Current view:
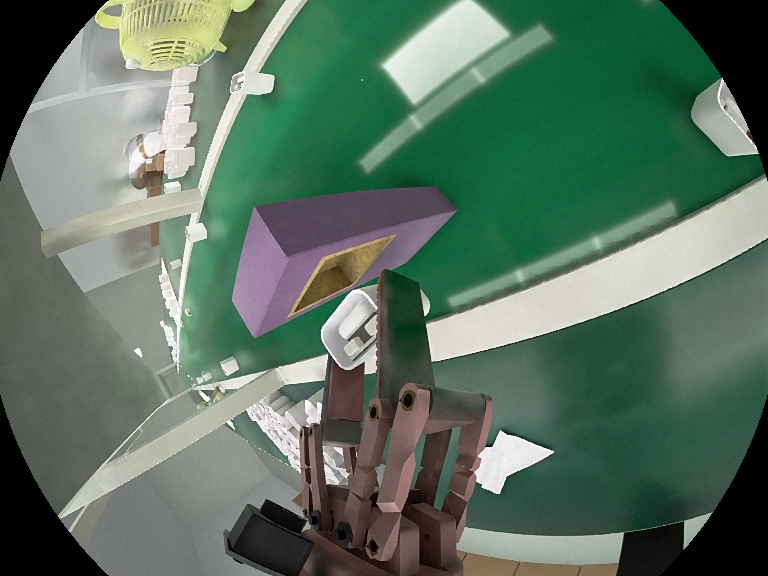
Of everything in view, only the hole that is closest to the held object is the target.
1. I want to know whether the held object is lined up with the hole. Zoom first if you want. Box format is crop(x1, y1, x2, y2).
crop(260, 200, 430, 370)
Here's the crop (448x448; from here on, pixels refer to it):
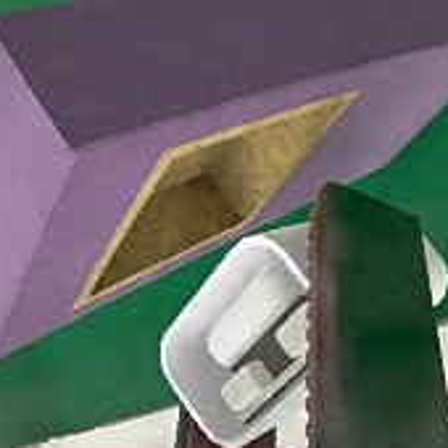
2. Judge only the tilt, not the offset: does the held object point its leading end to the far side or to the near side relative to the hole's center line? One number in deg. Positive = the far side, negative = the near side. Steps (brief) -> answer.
If it were straight, the held object would be seen about 81° from end-on
It's seen about 75° from end-on
Its rear end leans 81 - 75 = 6° to the near side, so its leading end points to the far side
Answer: 6
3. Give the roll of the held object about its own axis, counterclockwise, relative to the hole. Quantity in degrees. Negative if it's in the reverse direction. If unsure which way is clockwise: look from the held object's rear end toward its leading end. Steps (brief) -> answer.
Across its leading end, its midline runs from (229, 316) to (320, 211)
Matched to the hole, that would run from (237, 312) to (311, 214)
So it's rolled about 9° clockwise
Answer: -9
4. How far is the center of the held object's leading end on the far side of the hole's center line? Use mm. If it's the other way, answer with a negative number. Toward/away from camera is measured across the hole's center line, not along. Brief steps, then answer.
Leading end at (271, 267), hole at (215, 197)
Gap along the axis ≈ 17.7 mm
Pushed straight in, it lands at (222, 203)
Its miss has a component of 8.3 px to the far side
Scale that way ≈ 1.24 px/mm
Offset = 8.3 / 1.24 = 6.7 mm
Answer: 6.7
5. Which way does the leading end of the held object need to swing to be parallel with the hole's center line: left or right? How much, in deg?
0°
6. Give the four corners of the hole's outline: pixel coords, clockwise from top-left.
(172, 158), (347, 98), (243, 222), (86, 298)
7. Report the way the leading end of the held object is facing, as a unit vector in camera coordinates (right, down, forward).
[-0.60, -0.75, 0.26]
